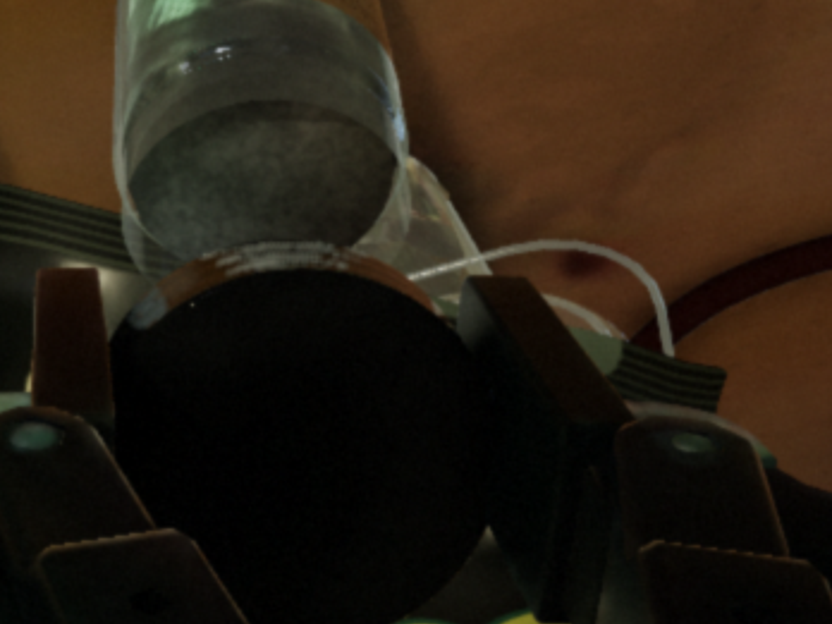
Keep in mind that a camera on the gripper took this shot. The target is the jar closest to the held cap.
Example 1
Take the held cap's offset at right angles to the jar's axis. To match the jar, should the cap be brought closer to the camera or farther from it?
Farther
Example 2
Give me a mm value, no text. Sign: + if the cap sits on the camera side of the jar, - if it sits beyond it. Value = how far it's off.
1.5
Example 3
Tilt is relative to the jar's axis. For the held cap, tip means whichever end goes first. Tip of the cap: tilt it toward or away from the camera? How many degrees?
Toward, 24°
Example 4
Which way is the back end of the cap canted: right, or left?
It's canted right.
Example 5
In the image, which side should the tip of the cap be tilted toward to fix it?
Right
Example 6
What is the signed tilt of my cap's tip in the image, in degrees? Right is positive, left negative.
-5°
